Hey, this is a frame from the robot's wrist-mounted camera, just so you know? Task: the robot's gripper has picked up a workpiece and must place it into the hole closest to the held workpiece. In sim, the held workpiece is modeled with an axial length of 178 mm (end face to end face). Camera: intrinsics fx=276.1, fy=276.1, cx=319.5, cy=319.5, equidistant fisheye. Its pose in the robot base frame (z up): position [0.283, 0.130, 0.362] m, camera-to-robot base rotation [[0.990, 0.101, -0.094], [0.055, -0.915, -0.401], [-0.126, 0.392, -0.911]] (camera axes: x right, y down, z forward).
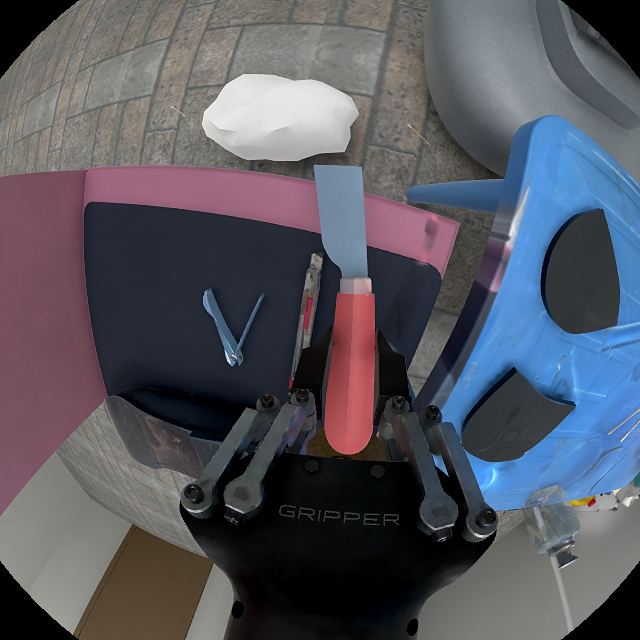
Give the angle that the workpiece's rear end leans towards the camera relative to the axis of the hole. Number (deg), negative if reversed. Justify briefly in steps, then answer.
Leading end at (347,449)
50 mm back along its center line: (350,383)
If it were straight, that would be at (362,393)
The difference has a component of 8.8 px away from the camera
At about 1.02 px/mm, that's 8.8 / 1.02 = 8.6 mm
Its rear end leans asin(8.6 / 50) = 10° that way, so its leading end points towards the camera
Answer: -10
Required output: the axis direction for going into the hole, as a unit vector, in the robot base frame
[-0.06, -1.00, 0.00]
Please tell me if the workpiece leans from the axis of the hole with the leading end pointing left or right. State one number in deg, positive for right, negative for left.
+10
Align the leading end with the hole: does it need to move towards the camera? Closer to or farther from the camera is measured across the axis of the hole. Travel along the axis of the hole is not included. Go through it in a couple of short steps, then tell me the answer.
Leading end at (347,449), hole at (346,460)
Gap along the axis ≈ 15.2 mm
Pushed straight in, it lands at (343,462)
Its miss has a component of 2.8 px towards the camera
Scale that way ≈ 1.06 px/mm
Offset = 2.8 / 1.06 = 2.6 mm
Answer: No
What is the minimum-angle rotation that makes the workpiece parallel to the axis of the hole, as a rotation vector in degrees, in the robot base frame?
[12, -1, -9]
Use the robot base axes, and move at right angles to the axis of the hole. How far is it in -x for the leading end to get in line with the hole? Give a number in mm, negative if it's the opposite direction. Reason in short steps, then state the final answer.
Move right ≈ 2.0 mm, along [0.98, -0.06, 0.17]
Move away from the camera ≈ 2.7 mm, along [0.17, -0.01, -0.99]
x: 2.0 × 0.98 + 2.7 × 0.17 = 2.4 mm
Answer: -2.4
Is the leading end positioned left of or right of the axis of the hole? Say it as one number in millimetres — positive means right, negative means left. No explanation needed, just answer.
-2.0
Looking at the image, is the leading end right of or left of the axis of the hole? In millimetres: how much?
Left, 2.0 mm
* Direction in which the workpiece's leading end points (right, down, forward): [0.01, 0.98, 0.20]
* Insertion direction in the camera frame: [-0.12, 0.91, 0.41]
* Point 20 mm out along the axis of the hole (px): (352,442)
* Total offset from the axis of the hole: 3.3 mm
